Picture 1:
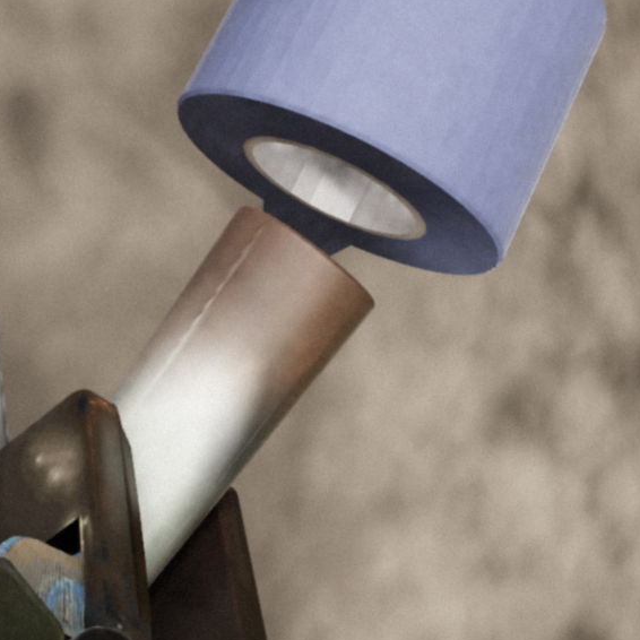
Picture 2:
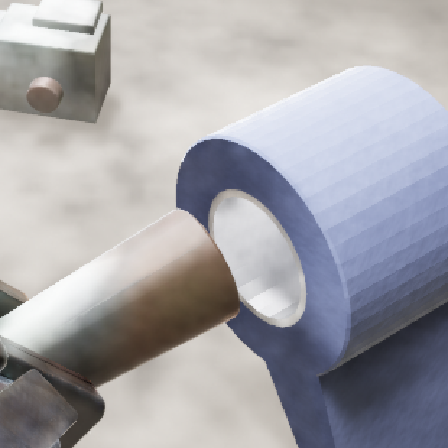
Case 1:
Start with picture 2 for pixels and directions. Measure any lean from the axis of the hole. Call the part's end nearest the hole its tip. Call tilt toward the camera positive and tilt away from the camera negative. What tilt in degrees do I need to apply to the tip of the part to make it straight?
-12°

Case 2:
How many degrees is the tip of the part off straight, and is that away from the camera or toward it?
12°, toward the camera

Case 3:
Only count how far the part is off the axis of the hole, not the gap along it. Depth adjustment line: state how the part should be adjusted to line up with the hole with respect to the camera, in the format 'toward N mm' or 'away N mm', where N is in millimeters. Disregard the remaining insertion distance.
away 2.2 mm

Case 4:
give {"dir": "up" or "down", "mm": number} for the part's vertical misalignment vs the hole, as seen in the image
{"dir": "up", "mm": 3.7}

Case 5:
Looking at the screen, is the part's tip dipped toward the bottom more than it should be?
No

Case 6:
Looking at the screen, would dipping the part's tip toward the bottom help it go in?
Yes

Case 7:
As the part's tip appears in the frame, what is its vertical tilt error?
Tip tilted up
